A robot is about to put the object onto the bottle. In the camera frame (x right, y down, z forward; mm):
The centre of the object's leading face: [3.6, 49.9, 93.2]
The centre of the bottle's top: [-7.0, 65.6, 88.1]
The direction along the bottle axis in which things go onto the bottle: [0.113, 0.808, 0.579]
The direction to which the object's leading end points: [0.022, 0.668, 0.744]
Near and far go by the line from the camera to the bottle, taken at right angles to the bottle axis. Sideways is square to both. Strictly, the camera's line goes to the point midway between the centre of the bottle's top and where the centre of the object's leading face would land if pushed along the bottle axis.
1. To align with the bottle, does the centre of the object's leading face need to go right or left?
left

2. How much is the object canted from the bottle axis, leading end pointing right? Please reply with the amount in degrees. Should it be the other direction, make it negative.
-1

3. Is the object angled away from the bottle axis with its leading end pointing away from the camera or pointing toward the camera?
away

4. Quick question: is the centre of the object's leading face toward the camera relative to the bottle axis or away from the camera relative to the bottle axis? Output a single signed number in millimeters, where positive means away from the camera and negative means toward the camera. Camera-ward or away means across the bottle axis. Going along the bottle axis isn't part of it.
9.0
